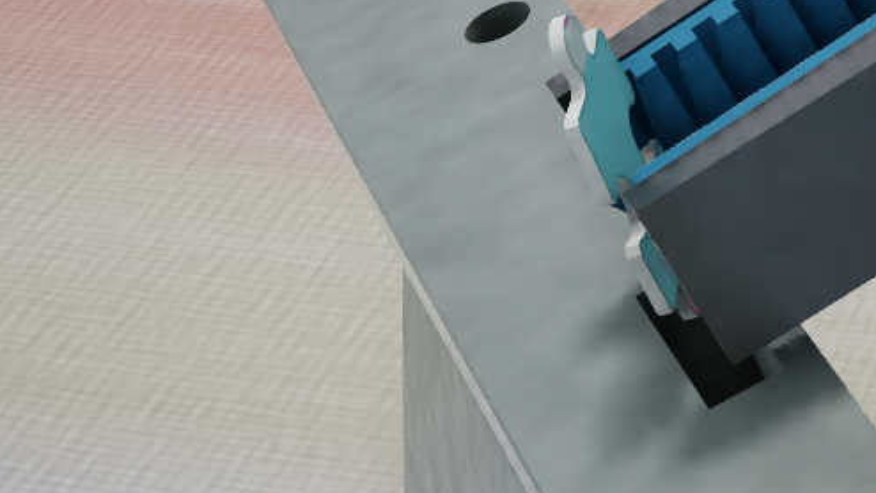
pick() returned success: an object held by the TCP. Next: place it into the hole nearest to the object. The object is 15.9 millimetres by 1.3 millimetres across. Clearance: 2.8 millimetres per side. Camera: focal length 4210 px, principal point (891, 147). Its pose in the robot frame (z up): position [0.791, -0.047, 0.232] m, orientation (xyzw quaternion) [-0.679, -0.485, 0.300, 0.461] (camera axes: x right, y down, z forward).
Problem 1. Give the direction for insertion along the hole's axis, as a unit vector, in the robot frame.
[0.00, 0.42, -0.91]
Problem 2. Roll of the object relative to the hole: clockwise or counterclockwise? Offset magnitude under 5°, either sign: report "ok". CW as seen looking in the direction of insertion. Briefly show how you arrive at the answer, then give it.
Across its leading end, its midline runs from (690, 311) to (704, 307)
Matched to the hole, that would run from (691, 313) to (704, 305)
So it's rolled about 24° clockwise
So: Clockwise
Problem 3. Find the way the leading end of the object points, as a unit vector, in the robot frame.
[0.00, 0.42, -0.91]
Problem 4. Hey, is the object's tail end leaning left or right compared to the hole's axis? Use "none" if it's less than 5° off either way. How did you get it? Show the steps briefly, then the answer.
Leading end at (697, 309)
20 mm back along its center line: (602, 118)
If it were straight, that would be at (604, 117)
The difference has a component of 2.0 px left
At about 12.44 px/mm, that's 2.0 / 12.44 = 0.2 mm
Its tail end leans asin(0.2 / 20) = 1° that way, so its leading end points right
So: none
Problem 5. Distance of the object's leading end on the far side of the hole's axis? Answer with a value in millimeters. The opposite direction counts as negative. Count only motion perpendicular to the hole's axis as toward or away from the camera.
0.4
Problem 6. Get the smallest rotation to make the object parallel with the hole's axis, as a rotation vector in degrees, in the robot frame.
[0, 0, 0]
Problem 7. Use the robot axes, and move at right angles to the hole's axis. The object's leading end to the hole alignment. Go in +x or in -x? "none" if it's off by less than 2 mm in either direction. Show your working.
Move right ≈ -0.1 mm, along [0.10, 0.91, 0.41]
Move away from the camera ≈ -0.4 mm, along [-1.00, 0.09, 0.04]
x: -0.1 × 0.1 + -0.4 × -1.0 = 0.4 mm
So: none
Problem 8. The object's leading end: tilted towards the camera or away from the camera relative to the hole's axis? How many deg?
0°
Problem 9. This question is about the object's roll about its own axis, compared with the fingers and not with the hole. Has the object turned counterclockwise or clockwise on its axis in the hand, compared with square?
Clockwise
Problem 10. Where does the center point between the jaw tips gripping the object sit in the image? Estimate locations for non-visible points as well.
(648, 214)
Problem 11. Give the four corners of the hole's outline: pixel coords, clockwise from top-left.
(634, 296), (706, 257), (784, 368), (709, 409)
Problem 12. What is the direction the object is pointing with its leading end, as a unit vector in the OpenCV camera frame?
[0.36, 0.79, 0.50]
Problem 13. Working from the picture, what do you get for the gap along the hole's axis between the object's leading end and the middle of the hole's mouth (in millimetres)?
2.1
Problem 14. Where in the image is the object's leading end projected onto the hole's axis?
(698, 311)
